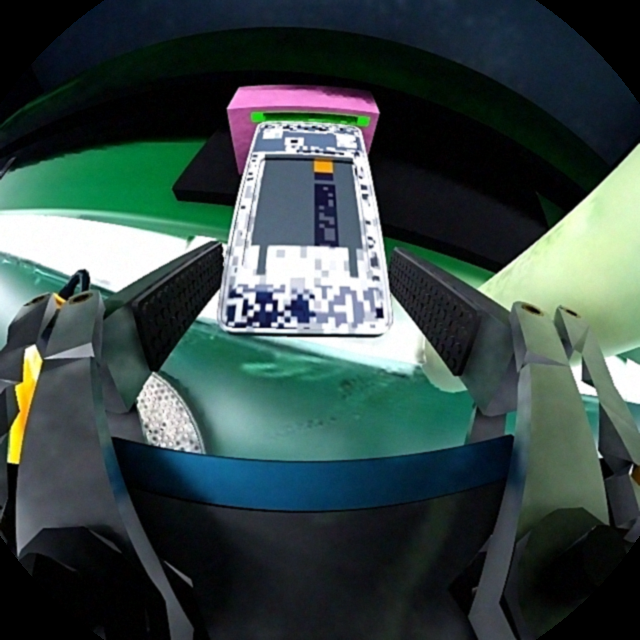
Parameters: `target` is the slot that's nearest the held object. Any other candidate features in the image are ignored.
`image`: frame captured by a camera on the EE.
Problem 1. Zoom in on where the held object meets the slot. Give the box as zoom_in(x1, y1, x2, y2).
zoom_in(120, 40, 480, 400)
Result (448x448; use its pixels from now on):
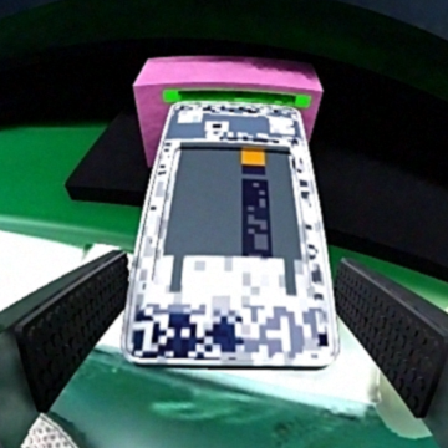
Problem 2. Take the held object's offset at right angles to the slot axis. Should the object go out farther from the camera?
Yes
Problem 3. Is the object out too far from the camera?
No
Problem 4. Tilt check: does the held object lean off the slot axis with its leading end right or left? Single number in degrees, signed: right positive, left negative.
0.1
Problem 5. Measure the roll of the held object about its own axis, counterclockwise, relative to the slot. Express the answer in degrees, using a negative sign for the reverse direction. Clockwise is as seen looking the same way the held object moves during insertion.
-0.6
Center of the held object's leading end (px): [235, 106]
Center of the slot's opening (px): [237, 95]
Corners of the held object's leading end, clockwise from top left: [177, 101], [293, 106], [291, 115], [178, 110]
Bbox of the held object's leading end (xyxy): [177, 101, 293, 115]
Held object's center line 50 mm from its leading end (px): [234, 151]
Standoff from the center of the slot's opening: 22.9 mm
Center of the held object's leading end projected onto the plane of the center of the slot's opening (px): [236, 90]
